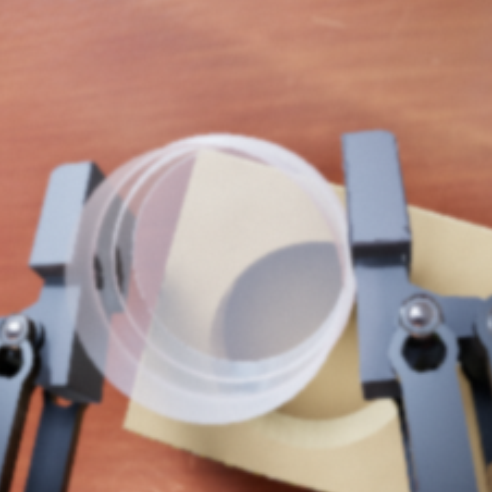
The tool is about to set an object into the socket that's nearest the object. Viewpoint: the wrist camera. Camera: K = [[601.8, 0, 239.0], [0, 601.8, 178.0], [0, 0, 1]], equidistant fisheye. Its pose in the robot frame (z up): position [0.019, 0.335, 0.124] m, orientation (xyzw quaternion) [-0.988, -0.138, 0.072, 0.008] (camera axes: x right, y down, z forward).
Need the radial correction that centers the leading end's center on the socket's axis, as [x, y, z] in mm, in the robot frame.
[16.8, -13.1, 0.0]
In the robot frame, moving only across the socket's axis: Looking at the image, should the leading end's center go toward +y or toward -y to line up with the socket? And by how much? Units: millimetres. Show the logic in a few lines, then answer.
Move to the right ≈ 12.5 mm, along [0.96, 0.28, 0.00]
Move toward the bottom of the picture ≈ 17.3 mm, along [0.28, -0.96, 0.00]
y: 12.5 × 0.28 + 17.3 × -0.96 = -13.1 mm
So: -y, 13.1 mm
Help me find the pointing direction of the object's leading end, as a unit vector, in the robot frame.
[0.03, 0.08, -1.00]
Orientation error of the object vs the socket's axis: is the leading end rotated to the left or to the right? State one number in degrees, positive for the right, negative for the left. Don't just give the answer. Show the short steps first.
Leading end at [236, 257]
20 mm back along its center line: [205, 282]
If it were straight, that would be at [213, 272]
The difference has a component of 8.6 px to the left
At about 8.01 px/mm, that's 8.6 / 8.01 = 1.1 mm
Its tail end leans asin(1.1 / 20) = 3° that way, so its leading end points to the right
So: 3
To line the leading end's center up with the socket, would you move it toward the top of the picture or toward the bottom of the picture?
down
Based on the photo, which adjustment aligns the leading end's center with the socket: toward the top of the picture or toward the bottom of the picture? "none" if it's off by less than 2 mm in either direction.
down
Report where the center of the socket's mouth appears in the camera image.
[317, 349]
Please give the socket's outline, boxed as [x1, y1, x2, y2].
[209, 241, 424, 448]
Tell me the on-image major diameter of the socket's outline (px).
216 px
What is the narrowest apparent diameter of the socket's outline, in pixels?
206 px
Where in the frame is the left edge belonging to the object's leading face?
[132, 253]
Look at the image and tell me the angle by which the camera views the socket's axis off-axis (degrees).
14°
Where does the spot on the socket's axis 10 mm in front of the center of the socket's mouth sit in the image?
[316, 364]
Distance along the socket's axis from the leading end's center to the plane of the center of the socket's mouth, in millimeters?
Hard to tell from nearly end-on: probably 6 to 18 mm. A look from the side would settle it.
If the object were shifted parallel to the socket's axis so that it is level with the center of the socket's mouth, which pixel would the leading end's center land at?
[246, 251]
